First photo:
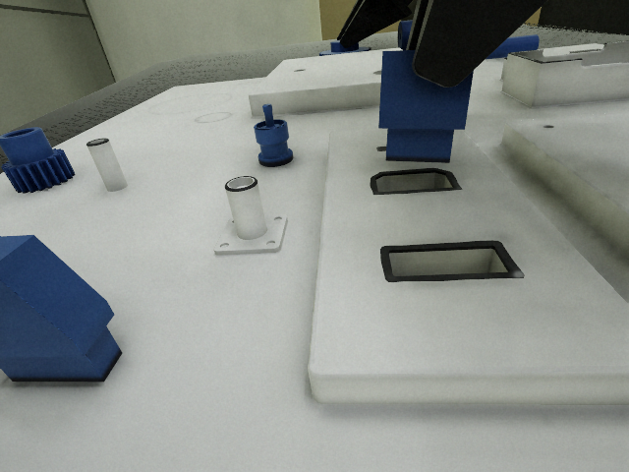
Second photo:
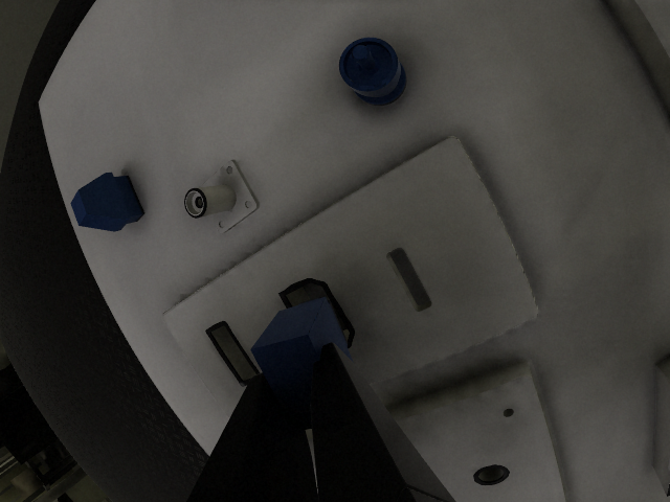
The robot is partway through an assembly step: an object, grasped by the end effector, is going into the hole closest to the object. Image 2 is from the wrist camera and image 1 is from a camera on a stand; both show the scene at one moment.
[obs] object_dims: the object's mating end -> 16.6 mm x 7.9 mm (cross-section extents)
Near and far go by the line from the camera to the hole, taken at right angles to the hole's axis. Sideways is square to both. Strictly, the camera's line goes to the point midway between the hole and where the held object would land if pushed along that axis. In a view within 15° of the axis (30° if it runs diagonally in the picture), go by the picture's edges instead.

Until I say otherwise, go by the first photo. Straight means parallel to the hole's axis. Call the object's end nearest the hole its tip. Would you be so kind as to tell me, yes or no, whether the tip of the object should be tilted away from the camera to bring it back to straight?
Yes
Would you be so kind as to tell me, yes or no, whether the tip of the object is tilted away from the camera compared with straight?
No
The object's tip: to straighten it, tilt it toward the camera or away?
Away, by 9.0°.
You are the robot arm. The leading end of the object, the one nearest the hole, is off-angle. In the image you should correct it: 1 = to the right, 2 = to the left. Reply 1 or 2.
1
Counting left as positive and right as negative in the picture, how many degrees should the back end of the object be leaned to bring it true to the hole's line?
2.5°
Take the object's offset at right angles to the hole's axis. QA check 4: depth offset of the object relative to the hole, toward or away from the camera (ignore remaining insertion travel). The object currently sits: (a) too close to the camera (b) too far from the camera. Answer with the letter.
b
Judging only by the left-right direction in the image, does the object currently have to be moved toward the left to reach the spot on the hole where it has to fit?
Yes
